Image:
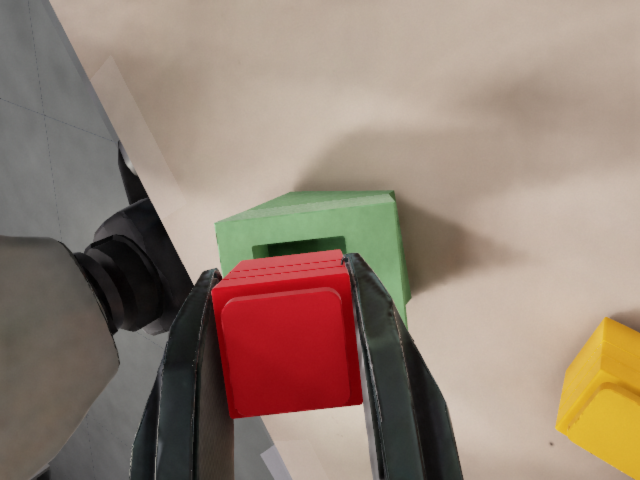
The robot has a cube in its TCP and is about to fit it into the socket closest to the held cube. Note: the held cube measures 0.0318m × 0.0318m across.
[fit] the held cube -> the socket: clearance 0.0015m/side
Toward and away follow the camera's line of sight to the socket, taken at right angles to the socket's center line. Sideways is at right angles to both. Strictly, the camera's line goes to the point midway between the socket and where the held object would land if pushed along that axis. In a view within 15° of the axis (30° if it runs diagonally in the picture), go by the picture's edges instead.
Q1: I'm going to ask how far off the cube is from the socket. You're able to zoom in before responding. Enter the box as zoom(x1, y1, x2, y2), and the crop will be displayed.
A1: zoom(220, 160, 480, 420)
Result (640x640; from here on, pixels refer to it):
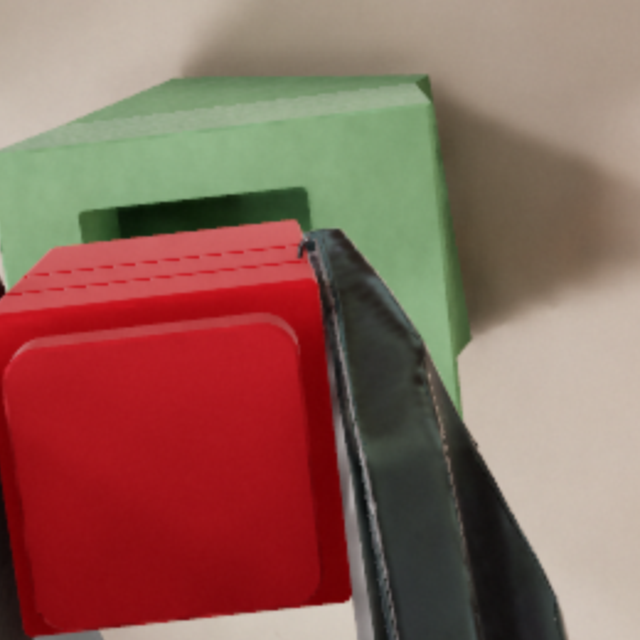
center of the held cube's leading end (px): [188, 356]
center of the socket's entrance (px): [206, 311]
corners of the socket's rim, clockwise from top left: [77, 211], [306, 185], [333, 411], [110, 430]
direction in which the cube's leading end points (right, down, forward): [0.00, -0.12, 0.99]
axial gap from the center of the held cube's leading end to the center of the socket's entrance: 27 mm
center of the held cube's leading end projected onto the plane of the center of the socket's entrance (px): [213, 302]
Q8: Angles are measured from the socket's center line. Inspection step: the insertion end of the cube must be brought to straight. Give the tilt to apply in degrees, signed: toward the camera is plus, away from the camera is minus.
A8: 4°
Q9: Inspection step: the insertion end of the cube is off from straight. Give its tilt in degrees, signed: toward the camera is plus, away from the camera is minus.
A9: -4°
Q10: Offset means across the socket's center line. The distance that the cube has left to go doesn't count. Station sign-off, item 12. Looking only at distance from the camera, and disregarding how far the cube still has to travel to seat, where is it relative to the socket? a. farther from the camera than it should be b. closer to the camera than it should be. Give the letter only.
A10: b
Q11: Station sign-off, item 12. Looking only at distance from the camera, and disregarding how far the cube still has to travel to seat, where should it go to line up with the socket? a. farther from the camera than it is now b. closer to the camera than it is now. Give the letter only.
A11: a
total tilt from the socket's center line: 6°
